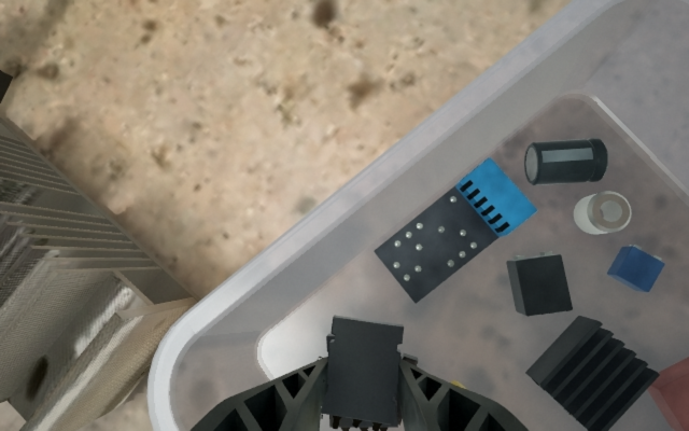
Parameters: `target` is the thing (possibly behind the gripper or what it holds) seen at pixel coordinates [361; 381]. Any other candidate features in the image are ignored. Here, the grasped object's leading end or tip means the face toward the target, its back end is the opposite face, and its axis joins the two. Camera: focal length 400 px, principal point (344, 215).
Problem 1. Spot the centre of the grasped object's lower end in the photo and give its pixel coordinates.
(363, 365)
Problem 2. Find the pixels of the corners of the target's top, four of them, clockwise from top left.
(326, 335), (393, 334), (398, 428), (329, 428)
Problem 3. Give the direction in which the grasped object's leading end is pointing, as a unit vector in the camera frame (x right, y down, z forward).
[0.08, 0.12, 0.99]
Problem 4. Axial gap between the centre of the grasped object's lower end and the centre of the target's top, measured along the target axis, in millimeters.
3.2 mm
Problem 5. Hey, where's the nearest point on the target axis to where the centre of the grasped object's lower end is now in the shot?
(360, 384)
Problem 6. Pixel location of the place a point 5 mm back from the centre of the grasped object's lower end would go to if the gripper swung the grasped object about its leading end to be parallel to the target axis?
(361, 370)
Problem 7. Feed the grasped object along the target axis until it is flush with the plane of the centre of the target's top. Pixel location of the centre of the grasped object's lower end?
(363, 362)
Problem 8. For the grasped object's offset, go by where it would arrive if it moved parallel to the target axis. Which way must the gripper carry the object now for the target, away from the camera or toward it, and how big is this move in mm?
Away from the camera, 5.1 mm.
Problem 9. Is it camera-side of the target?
Yes.
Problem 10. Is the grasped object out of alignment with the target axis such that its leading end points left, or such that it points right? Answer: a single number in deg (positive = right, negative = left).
-1.5
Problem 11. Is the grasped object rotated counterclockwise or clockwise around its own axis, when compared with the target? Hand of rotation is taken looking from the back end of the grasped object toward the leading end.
clockwise
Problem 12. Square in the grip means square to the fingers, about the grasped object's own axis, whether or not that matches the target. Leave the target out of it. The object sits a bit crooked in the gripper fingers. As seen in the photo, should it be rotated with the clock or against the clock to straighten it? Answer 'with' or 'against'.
against
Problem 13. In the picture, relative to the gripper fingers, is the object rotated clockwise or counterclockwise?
It's rotated clockwise.
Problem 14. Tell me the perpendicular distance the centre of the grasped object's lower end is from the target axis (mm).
5.1
